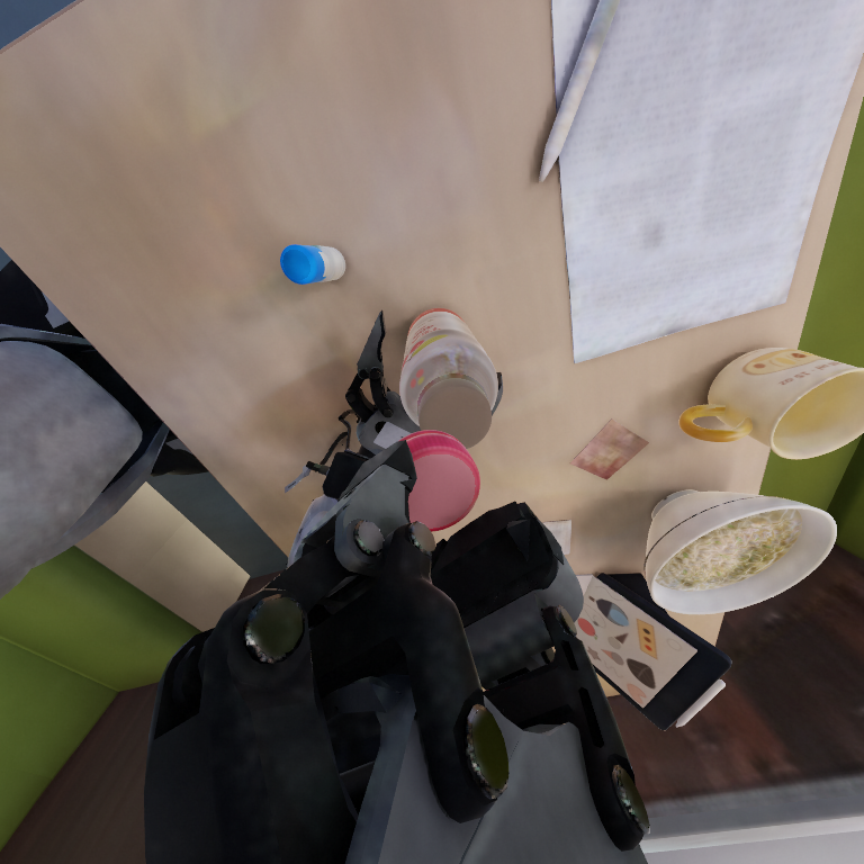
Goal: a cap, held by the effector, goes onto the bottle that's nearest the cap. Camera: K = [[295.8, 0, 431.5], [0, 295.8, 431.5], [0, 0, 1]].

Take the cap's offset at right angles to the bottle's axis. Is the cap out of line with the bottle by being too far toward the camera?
No
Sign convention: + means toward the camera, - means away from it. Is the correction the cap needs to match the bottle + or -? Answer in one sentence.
The correction is +.
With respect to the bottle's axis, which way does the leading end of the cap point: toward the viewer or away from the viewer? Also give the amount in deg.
9.2° away
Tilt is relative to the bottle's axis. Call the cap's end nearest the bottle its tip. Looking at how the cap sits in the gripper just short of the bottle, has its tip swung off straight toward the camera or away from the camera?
Its tip has swung 9.2° away from the camera.
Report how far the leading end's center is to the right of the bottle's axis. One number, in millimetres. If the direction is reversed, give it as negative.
-16.5
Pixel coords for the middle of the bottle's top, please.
(455, 421)
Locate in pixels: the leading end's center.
(426, 472)
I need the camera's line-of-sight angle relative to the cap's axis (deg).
29.6
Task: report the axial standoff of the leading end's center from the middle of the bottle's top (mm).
26.0
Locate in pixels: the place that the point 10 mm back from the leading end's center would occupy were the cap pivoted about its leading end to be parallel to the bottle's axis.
(426, 487)
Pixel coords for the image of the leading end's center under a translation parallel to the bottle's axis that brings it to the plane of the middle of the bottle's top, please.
(425, 442)
